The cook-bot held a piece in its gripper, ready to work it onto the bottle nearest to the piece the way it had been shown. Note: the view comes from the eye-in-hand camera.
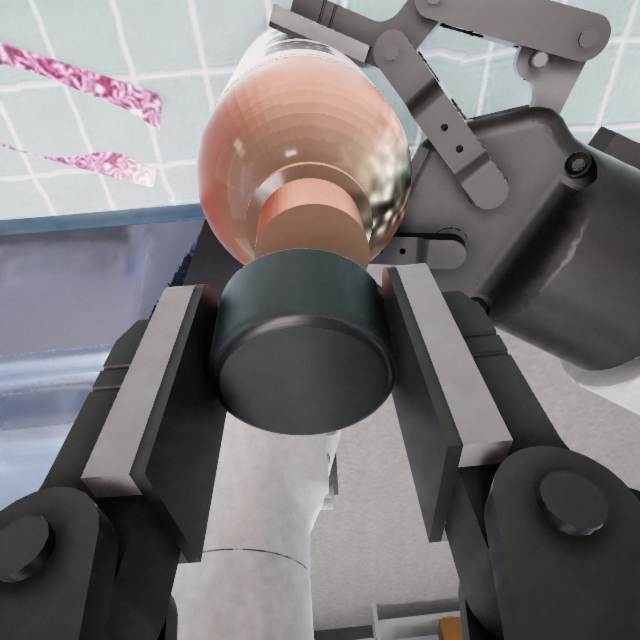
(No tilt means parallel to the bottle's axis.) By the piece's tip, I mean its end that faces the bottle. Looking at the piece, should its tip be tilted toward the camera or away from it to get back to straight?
away
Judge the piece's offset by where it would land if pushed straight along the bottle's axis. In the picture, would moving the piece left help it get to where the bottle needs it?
No
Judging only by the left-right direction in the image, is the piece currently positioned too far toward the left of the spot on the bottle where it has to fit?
Yes
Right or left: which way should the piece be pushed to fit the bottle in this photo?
It should be pushed to the right.
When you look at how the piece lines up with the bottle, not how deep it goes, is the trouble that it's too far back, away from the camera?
Yes
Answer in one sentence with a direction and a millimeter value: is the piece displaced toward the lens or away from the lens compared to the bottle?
It is displaced 1.7 mm away from the lens.
